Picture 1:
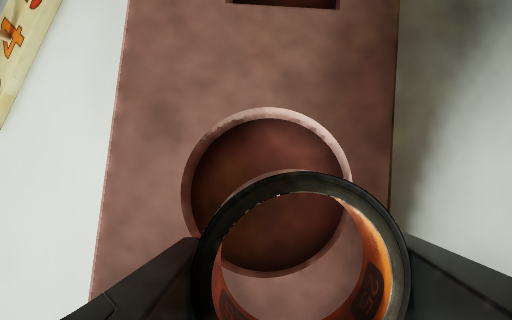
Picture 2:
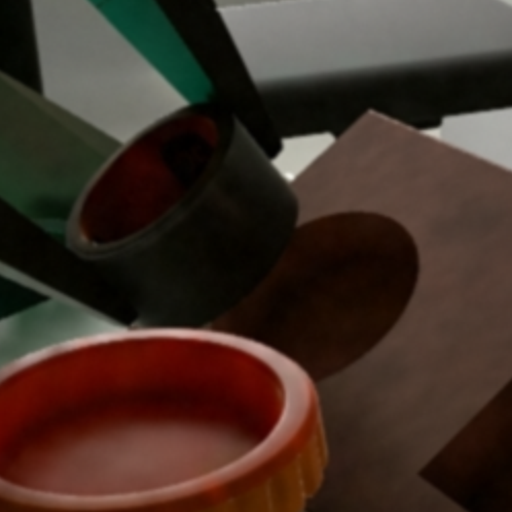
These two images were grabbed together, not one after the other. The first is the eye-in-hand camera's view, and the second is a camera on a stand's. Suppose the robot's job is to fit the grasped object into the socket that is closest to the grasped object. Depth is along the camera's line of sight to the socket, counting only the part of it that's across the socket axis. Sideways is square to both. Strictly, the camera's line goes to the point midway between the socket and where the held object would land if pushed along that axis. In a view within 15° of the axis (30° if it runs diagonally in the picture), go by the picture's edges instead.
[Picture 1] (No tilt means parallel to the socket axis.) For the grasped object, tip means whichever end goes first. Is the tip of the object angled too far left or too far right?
Too far left

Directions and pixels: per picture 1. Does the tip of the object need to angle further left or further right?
Further right

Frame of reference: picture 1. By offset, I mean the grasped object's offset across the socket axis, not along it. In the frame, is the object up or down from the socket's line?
It's down from the line in the frame.

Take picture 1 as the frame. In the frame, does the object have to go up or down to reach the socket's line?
It has to go up in the frame.

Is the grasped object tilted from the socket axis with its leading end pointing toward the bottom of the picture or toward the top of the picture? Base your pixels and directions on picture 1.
up

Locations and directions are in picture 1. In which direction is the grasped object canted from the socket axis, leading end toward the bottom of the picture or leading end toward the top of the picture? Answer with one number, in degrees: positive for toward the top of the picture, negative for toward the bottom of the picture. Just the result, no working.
7
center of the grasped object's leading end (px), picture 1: (291, 255)
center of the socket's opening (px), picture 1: (265, 190)
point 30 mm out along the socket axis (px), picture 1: (261, 182)
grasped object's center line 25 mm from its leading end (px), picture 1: (303, 281)
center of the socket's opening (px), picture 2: (312, 296)
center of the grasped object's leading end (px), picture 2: (214, 256)
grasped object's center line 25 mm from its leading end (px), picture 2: (147, 180)
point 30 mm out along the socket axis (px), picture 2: (249, 201)
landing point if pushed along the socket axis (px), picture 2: (242, 296)
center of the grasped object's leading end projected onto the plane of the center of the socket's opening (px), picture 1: (290, 252)
